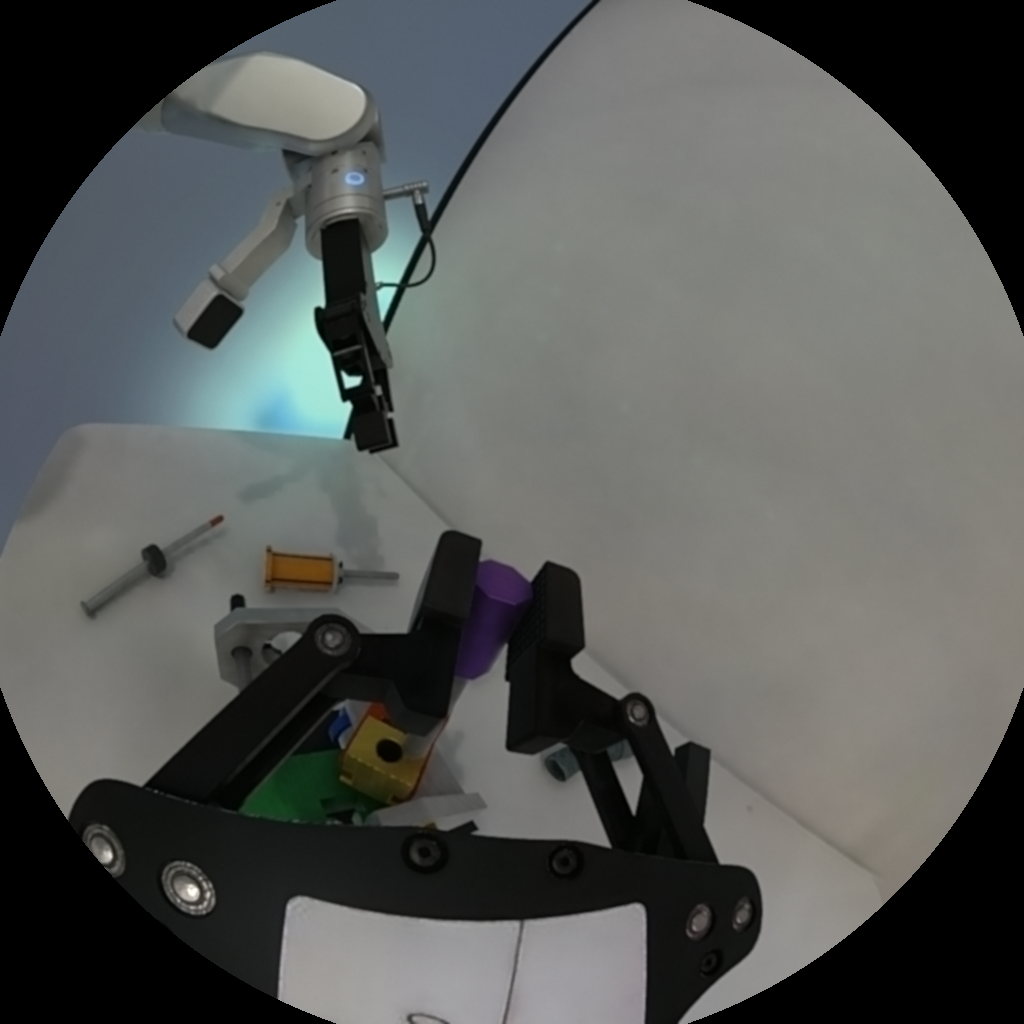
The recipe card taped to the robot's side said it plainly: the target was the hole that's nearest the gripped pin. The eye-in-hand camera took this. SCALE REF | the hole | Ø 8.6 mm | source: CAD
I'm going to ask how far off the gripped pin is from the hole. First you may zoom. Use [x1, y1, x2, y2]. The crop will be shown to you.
[360, 700, 460, 800]
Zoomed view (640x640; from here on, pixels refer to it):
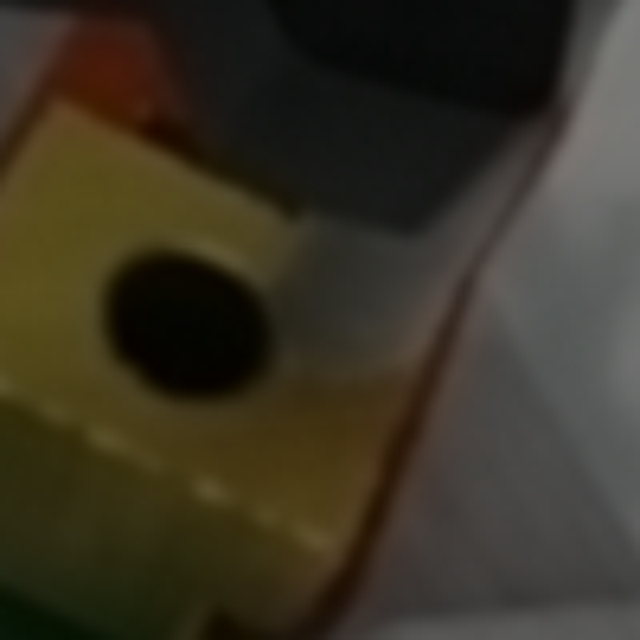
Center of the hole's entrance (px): [189, 321]
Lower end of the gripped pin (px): [332, 336]
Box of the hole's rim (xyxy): [106, 250, 271, 395]
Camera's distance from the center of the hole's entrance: 13.4 cm
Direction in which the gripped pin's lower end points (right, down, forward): [-0.40, 0.84, 0.36]
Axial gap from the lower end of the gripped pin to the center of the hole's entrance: 4.8 mm
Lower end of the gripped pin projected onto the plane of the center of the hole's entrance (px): [311, 373]
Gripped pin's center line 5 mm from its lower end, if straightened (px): [355, 295]
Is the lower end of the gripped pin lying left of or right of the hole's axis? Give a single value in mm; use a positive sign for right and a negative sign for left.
6.8
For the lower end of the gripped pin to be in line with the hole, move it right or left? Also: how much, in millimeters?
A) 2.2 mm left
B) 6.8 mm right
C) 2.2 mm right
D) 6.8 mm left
D
